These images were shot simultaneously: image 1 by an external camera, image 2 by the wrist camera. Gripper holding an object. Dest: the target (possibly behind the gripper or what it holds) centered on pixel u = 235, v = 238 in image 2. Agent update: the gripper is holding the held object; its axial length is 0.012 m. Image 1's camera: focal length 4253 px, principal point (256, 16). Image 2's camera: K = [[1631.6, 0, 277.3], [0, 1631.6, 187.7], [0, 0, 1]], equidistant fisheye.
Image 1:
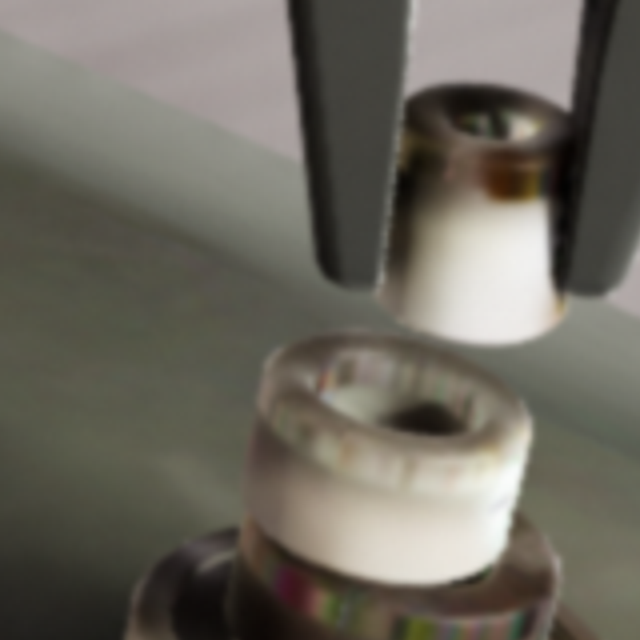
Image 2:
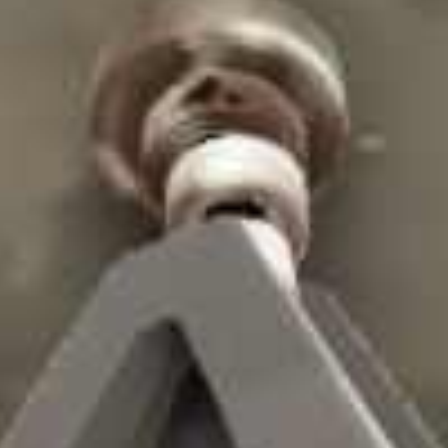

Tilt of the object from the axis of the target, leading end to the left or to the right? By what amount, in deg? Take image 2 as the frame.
left, 3°

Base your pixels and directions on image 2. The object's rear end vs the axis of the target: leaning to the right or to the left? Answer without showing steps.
right

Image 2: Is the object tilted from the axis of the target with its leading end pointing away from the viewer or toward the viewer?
toward

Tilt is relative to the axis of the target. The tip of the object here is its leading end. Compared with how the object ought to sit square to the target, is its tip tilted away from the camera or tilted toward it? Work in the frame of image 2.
Toward it

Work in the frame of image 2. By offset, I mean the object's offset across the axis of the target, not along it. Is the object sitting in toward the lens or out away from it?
in

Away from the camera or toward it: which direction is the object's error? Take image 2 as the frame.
Toward the camera.

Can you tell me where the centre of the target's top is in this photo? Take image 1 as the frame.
(400, 386)

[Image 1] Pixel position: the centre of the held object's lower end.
(466, 307)

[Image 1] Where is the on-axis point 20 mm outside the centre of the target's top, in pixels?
(472, 73)

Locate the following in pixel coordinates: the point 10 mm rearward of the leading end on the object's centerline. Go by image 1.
(488, 147)

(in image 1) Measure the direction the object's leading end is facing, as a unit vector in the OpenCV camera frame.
[-0.10, 0.92, 0.37]

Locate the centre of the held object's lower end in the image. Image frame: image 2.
(236, 254)

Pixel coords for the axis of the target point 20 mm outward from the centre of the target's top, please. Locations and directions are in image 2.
(237, 361)

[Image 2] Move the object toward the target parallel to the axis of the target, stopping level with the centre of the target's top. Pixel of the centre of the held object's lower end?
(235, 217)

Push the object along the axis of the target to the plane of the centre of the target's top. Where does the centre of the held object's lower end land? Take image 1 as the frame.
(443, 406)

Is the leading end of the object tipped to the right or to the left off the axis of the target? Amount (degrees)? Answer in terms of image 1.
right, 5°

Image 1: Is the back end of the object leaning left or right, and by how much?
Left, 5°
